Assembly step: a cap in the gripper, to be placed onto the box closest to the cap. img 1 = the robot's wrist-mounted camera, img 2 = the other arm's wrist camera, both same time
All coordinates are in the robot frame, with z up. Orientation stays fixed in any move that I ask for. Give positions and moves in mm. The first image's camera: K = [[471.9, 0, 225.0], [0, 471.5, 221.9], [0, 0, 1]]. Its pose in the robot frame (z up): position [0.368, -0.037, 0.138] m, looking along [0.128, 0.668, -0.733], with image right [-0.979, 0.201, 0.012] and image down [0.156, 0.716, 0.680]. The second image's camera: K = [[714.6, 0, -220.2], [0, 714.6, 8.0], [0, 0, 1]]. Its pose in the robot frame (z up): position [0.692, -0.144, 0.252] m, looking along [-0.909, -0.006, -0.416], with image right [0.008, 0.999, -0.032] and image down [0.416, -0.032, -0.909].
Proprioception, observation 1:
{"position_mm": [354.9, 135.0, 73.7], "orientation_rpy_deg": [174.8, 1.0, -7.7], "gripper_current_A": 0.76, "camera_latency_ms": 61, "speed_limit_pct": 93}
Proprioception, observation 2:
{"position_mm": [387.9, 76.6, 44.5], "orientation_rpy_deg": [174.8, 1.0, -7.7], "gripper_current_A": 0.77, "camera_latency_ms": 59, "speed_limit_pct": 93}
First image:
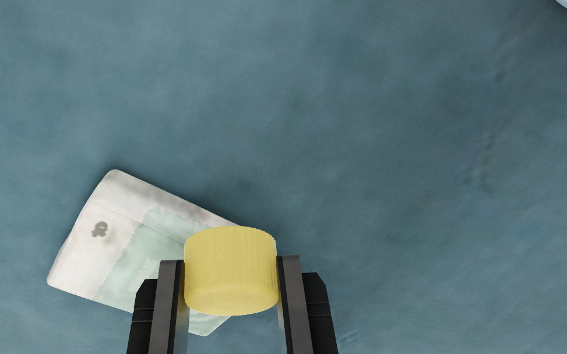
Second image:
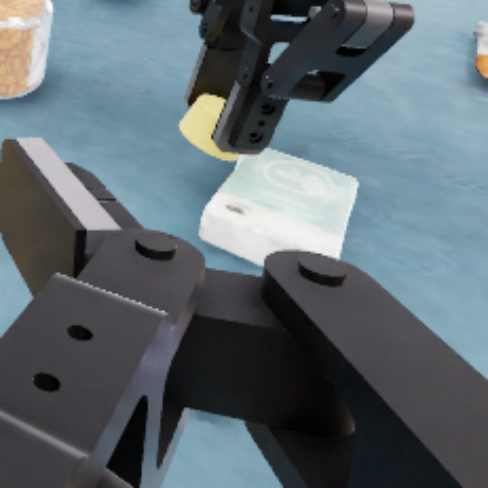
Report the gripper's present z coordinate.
44.5 mm
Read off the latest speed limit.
93%
